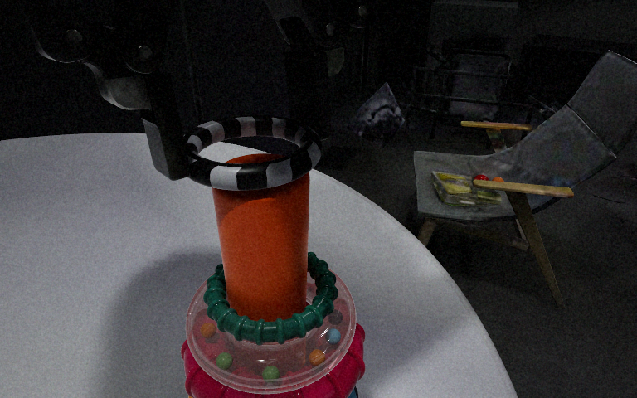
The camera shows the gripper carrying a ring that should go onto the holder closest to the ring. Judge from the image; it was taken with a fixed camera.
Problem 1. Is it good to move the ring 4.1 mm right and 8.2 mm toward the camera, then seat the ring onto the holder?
Yes. It's already straight, so go ahead.

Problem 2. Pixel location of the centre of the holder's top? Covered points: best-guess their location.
(260, 170)

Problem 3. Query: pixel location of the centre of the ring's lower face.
(249, 159)

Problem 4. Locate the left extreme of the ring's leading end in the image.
(180, 163)

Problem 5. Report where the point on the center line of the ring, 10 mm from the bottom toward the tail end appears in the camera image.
(248, 137)

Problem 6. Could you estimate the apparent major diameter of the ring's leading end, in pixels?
138

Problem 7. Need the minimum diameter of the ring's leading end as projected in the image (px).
60

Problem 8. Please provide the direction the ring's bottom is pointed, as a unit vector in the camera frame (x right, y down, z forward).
[-0.01, 0.86, 0.52]

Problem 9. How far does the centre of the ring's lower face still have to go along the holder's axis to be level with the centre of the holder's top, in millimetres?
1.5 mm

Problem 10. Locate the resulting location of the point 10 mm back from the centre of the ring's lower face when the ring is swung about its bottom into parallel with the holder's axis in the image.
(248, 137)

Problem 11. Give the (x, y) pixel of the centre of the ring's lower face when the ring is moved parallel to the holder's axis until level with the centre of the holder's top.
(250, 162)

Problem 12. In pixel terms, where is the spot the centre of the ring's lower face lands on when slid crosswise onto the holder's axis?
(260, 167)
